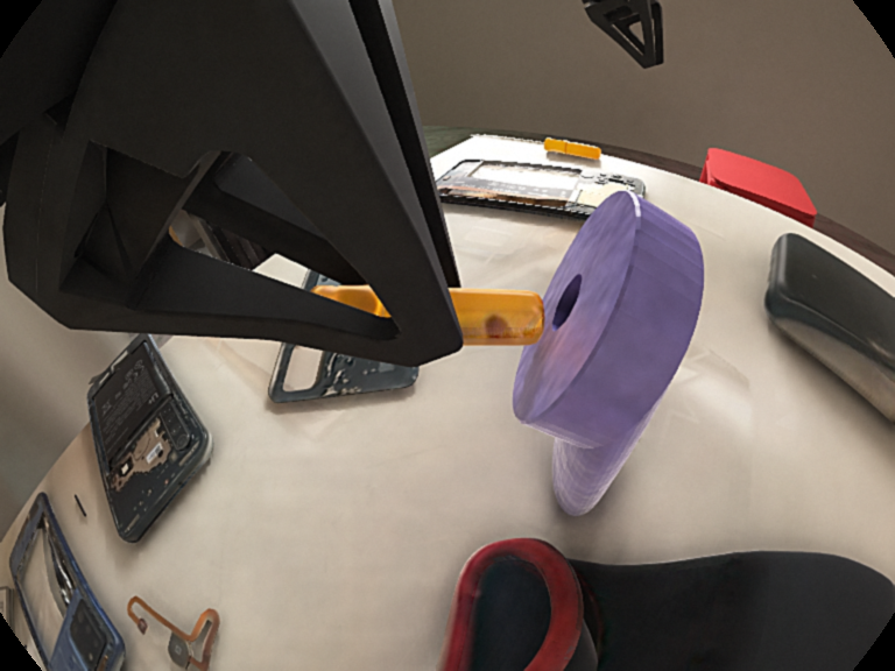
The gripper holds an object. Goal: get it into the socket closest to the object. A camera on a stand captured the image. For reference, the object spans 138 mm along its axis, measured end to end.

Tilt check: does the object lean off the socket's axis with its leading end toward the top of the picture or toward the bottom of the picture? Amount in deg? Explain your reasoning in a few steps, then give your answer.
Leading end at (540, 318)
10 mm back along its center line: (498, 317)
If it were straight, that would be at (502, 300)
The difference has a component of 16.9 px toward the bottom of the picture
At about 4.33 px/mm, that's 16.9 / 4.33 = 3.9 mm
Its rear end leans asin(3.9 / 10) = 23° that way, so its leading end points toward the top of the picture
Final answer: 23° up

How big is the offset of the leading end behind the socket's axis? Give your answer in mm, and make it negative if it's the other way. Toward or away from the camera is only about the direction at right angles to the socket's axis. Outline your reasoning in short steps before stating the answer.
Leading end at (540, 318), socket at (566, 302)
Gap along the axis ≈ 2.5 mm
Pushed straight in, it lands at (550, 322)
Its miss has a component of 6.5 px away from the viewer
Scale that way ≈ 1.05 px/mm
Offset = 6.5 / 1.05 = 6.2 mm
Final answer: 6.2

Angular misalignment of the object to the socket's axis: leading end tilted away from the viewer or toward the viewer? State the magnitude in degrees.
5° away
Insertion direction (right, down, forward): [0.91, 0.41, -0.01]
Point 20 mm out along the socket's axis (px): (482, 263)
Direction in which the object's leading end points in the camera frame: [1.00, 0.01, -0.01]
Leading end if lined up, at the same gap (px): (556, 297)
